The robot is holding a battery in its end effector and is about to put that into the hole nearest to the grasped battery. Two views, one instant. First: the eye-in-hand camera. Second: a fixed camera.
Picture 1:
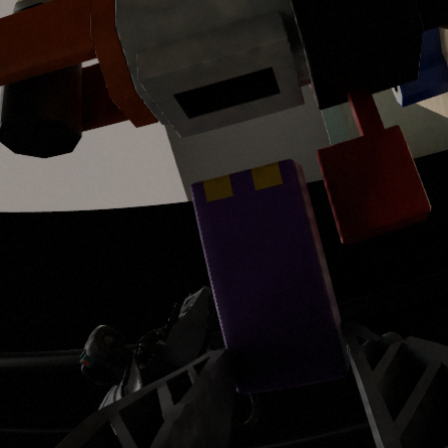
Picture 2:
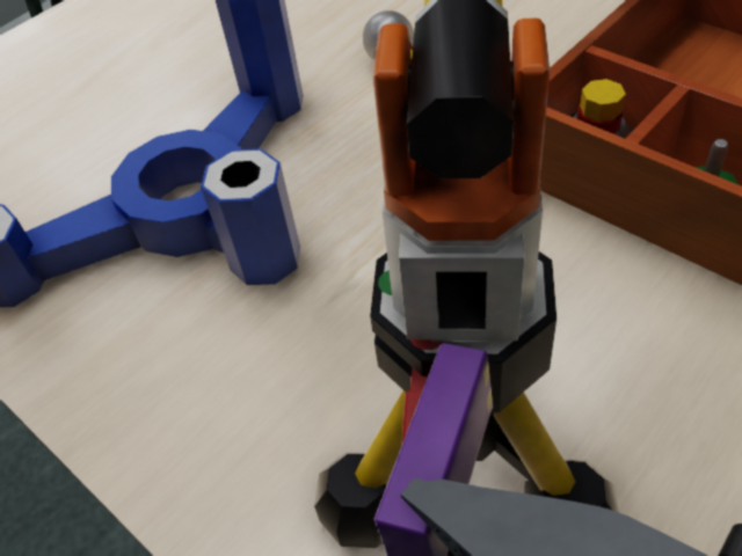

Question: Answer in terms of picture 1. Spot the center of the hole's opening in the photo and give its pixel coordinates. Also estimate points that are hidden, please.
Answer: (228, 94)
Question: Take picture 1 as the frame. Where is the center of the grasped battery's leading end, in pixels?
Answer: (246, 173)
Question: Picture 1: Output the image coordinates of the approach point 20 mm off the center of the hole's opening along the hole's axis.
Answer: (243, 165)
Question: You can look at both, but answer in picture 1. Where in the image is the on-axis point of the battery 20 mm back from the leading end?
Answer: (266, 258)
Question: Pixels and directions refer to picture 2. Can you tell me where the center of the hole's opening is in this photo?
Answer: (461, 301)
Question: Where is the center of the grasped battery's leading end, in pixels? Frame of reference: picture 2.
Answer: (468, 373)
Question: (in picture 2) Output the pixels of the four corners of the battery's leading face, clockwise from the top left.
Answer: (440, 340), (488, 348), (494, 404), (450, 395)
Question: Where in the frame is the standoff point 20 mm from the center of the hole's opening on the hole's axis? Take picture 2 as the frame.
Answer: (460, 362)
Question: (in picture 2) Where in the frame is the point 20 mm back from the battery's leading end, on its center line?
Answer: (445, 440)
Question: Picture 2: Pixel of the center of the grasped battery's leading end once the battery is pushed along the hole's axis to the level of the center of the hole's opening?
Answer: (468, 303)
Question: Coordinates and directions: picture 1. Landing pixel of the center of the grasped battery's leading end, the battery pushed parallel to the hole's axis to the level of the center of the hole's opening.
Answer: (229, 90)
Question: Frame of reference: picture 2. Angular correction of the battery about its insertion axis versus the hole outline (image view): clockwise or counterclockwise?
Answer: clockwise
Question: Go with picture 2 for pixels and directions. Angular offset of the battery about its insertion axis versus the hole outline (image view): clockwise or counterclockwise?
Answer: counterclockwise
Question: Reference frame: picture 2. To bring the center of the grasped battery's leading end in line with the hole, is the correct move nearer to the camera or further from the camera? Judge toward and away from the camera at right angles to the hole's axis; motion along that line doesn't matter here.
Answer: nearer
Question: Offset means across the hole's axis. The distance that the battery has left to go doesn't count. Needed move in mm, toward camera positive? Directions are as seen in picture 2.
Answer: 0.6 mm
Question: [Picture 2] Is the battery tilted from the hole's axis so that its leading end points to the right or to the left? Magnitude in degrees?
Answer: right, 15 degrees
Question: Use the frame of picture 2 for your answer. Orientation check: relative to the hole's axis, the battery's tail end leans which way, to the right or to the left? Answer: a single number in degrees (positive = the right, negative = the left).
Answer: -15
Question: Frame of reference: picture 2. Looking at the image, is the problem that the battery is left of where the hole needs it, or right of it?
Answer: It's right of it.
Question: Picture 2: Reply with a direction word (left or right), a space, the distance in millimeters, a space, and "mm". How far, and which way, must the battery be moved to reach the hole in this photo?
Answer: left 1.9 mm
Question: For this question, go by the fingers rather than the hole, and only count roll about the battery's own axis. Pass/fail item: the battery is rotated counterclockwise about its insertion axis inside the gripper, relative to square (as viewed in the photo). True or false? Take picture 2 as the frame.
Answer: True
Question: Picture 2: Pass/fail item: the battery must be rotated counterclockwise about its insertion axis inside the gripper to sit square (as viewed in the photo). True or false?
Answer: False
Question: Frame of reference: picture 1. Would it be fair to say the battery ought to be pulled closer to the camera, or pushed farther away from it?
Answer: pushed
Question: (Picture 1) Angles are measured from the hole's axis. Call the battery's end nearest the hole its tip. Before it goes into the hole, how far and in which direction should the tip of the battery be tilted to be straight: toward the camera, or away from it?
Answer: 15° away from the camera
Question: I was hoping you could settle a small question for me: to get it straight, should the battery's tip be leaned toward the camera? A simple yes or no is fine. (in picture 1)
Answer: No
